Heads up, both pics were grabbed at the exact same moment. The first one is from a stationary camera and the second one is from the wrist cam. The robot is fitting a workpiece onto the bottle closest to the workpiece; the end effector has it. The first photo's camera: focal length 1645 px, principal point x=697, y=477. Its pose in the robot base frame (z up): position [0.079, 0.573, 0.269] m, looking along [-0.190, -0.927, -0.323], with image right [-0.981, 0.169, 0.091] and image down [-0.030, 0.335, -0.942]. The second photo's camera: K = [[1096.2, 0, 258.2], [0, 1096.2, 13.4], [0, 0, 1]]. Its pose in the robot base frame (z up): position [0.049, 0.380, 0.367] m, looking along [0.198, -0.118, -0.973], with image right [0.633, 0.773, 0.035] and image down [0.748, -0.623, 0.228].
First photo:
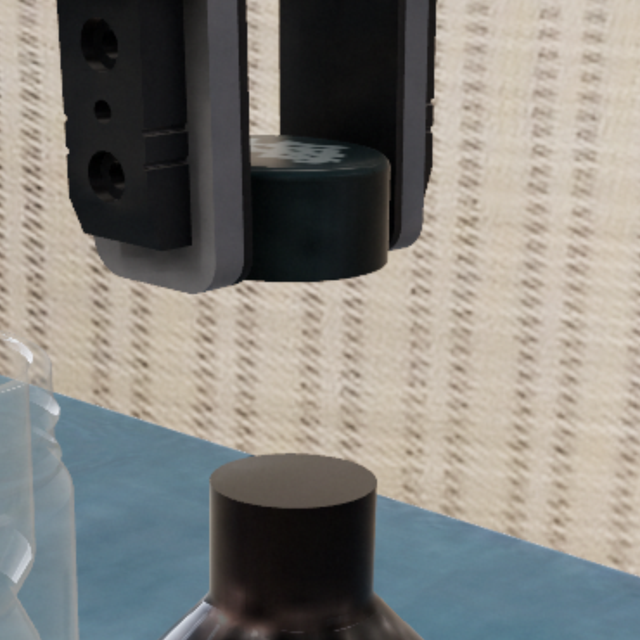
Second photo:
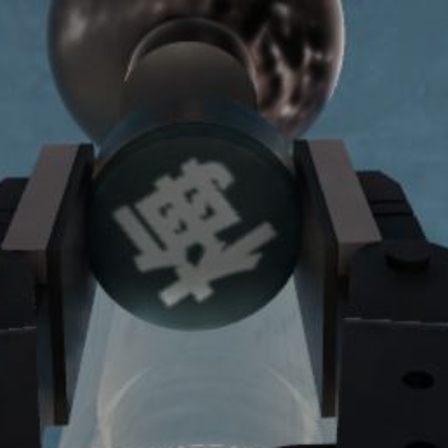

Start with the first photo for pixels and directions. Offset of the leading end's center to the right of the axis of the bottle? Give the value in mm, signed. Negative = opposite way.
-2.3
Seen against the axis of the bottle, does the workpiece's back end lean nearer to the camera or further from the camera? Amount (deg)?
Nearer, 1 deg
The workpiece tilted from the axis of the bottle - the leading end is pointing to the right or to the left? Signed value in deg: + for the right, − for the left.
1
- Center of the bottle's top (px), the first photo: x=294, y=479
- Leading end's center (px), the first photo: x=280, y=257
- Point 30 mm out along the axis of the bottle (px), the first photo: x=296, y=280
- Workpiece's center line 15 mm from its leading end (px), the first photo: x=279, y=150
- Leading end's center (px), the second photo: x=194, y=189
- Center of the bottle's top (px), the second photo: x=189, y=108
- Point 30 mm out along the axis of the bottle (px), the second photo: x=183, y=171
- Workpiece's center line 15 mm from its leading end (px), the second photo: x=194, y=233
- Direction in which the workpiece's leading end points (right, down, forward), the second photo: [-0.05, -0.23, 0.97]
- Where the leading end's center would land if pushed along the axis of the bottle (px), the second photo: x=198, y=116
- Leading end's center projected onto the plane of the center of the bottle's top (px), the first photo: x=278, y=479
